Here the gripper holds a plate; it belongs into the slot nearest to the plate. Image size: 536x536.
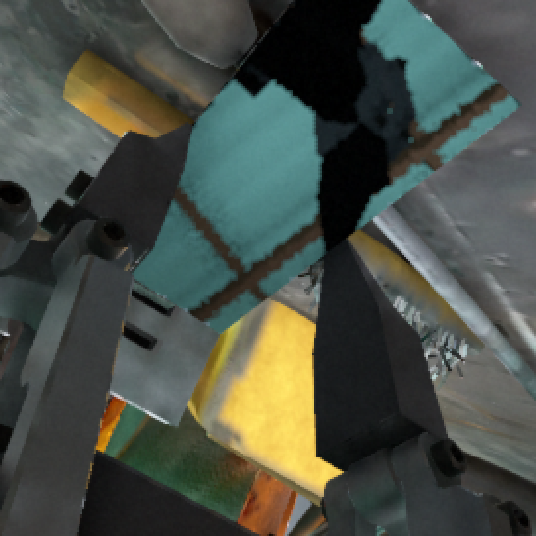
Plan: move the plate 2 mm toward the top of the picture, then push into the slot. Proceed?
No. Swing the plate's tail end 18° left and 22° toward the bottom of the picture, pivoting on its leading end. Then make that move, and slide it straight in.

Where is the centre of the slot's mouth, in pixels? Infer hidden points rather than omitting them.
(109, 319)

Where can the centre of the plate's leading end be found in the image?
(159, 291)

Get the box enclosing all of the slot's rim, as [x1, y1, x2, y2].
[59, 286, 158, 351]

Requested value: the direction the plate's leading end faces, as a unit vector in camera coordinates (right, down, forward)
[-0.57, 0.59, 0.57]

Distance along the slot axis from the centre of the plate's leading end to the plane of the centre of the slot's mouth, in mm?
Can't tell exactly from nearly end-on: about 103 to 131 mm. A side view would help.

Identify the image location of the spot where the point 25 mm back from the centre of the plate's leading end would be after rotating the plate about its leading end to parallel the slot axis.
(179, 277)
